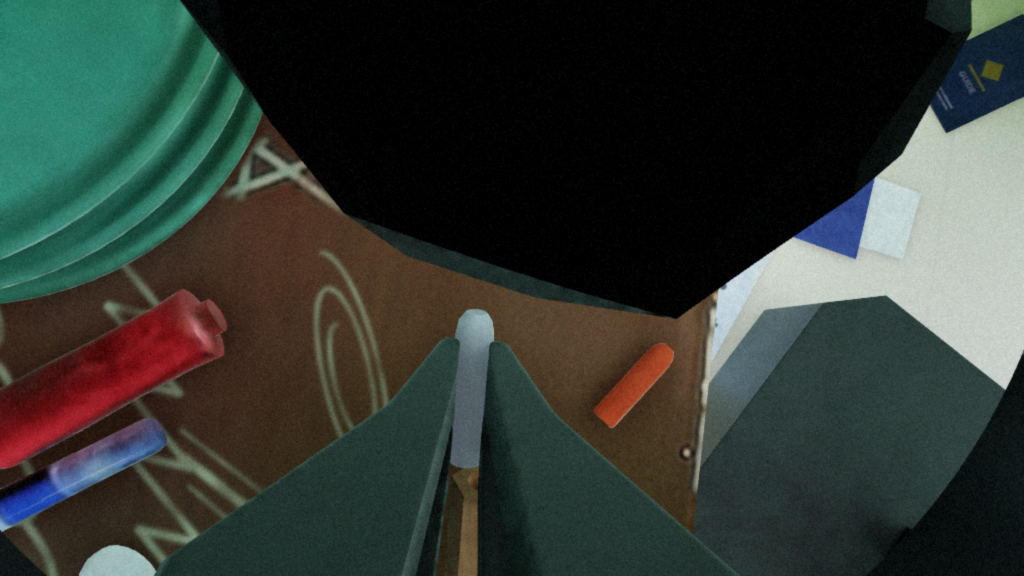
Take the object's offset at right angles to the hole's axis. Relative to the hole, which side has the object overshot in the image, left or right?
Left
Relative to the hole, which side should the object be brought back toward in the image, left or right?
Right
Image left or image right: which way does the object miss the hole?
Image left
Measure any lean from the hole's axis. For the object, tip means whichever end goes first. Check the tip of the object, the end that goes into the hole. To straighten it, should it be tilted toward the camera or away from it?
Away from it
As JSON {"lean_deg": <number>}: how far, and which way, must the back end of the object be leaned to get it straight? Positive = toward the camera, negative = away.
{"lean_deg": 7}
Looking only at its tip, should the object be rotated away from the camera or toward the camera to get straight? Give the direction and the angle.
Away from the camera, 7°
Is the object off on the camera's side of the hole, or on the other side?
the camera's side
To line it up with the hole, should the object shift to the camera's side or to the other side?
the other side
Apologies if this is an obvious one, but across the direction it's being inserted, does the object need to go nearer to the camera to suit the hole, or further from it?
further
